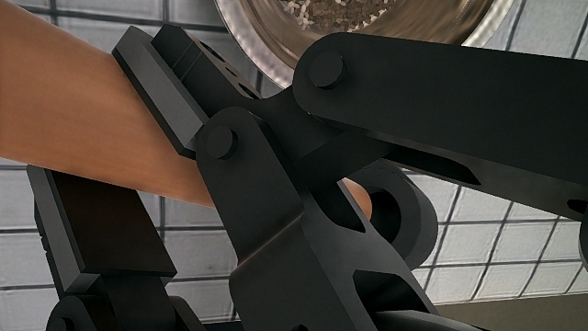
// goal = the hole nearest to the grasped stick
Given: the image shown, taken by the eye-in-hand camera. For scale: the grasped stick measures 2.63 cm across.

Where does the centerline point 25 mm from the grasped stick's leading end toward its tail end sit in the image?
(320, 200)
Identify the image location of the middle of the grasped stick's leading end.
(346, 210)
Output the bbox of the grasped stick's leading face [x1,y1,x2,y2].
[320, 182, 373, 239]
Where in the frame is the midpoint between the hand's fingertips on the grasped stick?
(124, 127)
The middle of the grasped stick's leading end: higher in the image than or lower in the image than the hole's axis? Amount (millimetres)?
0 mm
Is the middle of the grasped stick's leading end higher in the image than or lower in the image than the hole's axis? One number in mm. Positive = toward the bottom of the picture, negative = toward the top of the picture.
0
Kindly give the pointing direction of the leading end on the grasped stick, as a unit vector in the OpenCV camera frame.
[0.52, 0.24, 0.82]
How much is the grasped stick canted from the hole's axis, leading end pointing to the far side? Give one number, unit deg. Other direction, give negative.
0
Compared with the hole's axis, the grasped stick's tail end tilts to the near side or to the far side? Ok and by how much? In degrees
0°
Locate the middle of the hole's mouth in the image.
(368, 218)
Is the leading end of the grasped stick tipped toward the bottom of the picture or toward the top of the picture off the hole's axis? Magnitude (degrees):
0°
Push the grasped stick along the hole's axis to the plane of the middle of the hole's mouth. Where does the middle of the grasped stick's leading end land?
(353, 213)
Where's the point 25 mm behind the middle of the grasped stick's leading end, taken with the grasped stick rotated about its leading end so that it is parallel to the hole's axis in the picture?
(320, 201)
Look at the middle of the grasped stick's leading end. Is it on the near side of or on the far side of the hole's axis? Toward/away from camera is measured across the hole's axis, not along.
far side
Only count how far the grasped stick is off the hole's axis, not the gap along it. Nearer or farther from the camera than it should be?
farther
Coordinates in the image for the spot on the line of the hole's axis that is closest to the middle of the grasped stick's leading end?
(361, 216)
